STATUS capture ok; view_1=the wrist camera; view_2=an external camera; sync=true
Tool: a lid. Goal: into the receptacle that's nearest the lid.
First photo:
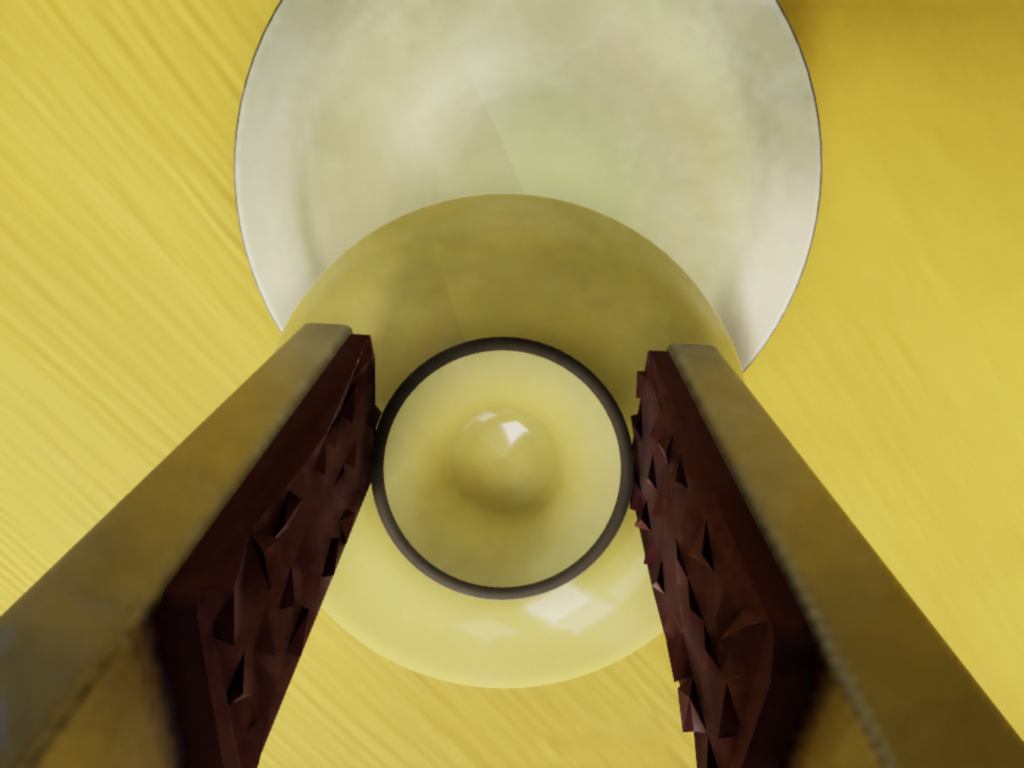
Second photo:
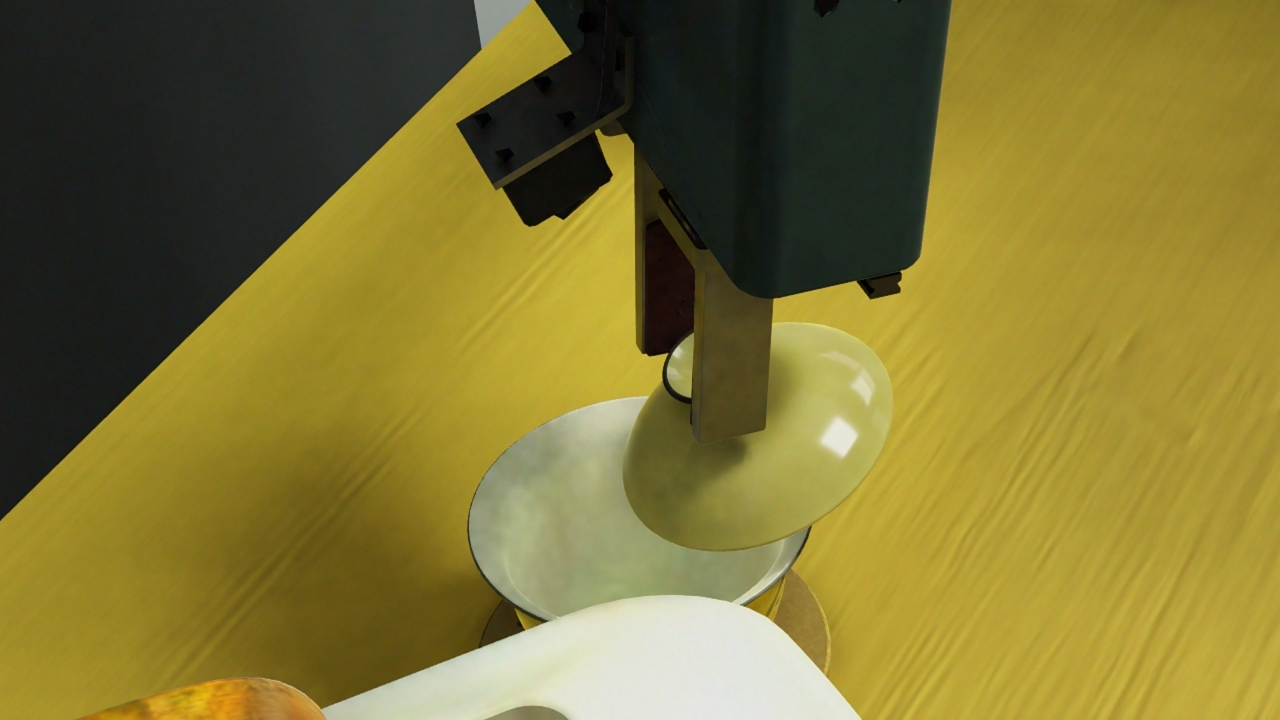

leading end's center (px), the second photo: (757, 436)
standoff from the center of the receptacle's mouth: 12.8 mm
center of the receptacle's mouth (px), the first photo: (524, 210)
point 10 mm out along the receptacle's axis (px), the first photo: (524, 215)
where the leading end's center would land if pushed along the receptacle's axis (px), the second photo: (760, 472)
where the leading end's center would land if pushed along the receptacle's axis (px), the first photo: (507, 410)
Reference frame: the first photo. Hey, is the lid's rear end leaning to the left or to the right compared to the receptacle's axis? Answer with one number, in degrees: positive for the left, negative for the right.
-1
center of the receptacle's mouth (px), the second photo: (640, 509)
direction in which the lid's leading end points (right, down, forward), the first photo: [0.00, -0.01, 1.00]
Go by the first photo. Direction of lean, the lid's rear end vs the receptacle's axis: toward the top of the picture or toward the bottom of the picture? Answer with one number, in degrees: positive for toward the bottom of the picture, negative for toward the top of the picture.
-19
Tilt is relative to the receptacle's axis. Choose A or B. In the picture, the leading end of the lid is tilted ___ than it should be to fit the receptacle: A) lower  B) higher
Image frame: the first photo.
A
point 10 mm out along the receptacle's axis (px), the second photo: (636, 480)
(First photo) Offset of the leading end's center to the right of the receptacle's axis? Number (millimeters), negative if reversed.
-2.7
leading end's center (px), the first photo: (504, 440)
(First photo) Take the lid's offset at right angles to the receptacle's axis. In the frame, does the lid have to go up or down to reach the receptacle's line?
It has to go up in the frame.
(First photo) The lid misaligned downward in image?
Yes
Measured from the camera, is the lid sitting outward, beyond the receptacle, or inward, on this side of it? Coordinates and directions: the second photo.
Outward
